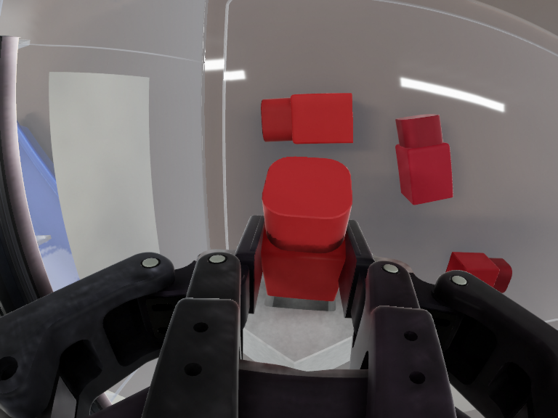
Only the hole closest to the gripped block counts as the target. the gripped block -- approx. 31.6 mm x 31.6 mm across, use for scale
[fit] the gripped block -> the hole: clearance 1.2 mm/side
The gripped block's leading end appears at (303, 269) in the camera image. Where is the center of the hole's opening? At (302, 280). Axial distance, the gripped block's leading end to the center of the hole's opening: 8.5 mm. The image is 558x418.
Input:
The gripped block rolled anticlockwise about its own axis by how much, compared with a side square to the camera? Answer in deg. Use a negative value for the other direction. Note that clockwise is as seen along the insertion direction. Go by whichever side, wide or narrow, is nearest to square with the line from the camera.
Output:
-2
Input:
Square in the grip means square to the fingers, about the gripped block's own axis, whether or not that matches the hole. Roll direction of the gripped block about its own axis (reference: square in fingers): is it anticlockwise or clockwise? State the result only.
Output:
clockwise
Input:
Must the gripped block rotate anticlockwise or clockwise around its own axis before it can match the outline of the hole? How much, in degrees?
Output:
anticlockwise, 1°
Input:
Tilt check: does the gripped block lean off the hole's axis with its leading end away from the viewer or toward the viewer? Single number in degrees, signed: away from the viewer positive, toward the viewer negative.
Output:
10
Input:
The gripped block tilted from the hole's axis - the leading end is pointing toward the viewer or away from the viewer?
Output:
away
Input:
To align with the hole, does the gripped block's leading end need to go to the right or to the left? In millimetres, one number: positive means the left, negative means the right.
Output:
0.3
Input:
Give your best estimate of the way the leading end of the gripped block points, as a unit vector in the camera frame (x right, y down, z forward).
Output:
[0.04, 0.67, 0.75]
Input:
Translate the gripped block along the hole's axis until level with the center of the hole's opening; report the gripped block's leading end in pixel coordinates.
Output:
(302, 280)
